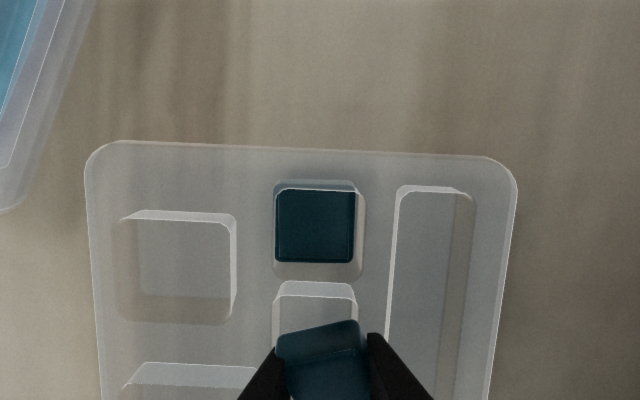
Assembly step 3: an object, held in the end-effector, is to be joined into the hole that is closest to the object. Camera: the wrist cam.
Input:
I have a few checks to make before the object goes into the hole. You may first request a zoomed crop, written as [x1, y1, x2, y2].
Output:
[230, 210, 420, 400]
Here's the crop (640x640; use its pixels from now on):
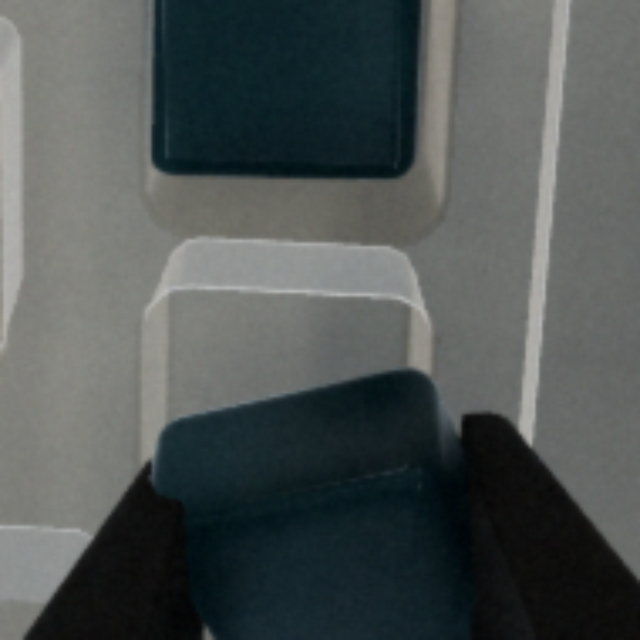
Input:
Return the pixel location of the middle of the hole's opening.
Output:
(283,434)
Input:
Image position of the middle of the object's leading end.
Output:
(333,474)
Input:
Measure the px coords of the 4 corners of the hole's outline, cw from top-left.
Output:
(140,286), (439,301), (419,575), (134,560)
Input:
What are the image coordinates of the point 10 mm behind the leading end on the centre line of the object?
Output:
(331,596)
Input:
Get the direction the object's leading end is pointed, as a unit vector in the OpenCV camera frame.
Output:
[0.03, -0.53, 0.85]
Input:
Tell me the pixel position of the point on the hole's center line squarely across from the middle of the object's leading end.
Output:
(280,480)
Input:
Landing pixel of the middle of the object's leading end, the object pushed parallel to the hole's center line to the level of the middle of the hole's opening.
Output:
(333,428)
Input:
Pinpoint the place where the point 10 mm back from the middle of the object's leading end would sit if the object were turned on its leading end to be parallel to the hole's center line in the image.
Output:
(334,558)
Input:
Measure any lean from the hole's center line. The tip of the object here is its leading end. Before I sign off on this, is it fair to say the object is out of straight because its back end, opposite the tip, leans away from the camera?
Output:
Yes
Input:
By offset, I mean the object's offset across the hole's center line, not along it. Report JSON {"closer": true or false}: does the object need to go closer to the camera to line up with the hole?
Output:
{"closer": false}
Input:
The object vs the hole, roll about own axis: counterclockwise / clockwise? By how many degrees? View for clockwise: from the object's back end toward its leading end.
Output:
counterclockwise, 21.5 deg
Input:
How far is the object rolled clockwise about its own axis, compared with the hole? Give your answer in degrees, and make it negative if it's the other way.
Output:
-21.5
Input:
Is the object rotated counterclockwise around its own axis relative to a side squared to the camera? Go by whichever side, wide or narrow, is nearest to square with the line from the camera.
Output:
yes
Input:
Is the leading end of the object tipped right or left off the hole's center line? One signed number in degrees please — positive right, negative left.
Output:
+0.3
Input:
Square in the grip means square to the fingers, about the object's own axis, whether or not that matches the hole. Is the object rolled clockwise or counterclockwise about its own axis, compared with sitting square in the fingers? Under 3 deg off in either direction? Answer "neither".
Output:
counterclockwise
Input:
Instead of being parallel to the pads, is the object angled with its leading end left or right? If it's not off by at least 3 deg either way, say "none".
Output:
none
